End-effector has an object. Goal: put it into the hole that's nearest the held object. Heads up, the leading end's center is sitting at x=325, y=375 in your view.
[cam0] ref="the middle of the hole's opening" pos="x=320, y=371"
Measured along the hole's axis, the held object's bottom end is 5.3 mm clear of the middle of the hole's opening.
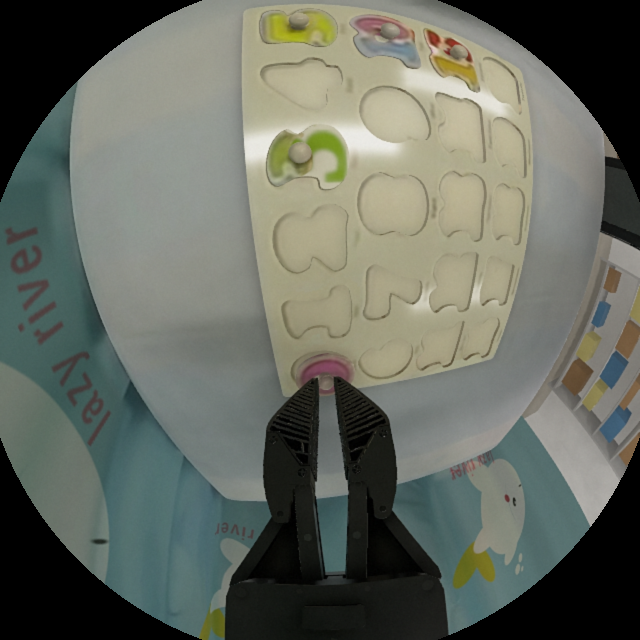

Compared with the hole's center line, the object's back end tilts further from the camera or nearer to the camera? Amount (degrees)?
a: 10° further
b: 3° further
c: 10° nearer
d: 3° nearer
d
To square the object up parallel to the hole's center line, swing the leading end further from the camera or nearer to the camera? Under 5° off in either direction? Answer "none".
none
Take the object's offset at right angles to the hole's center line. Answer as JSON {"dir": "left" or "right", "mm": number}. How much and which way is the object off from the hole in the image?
{"dir": "right", "mm": 3.3}
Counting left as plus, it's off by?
-3.3 mm
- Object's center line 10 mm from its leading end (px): x=327, y=384
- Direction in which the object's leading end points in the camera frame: [-0.14, -0.44, 0.89]
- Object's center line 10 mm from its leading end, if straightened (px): x=327, y=384
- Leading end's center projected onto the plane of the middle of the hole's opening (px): x=324, y=370
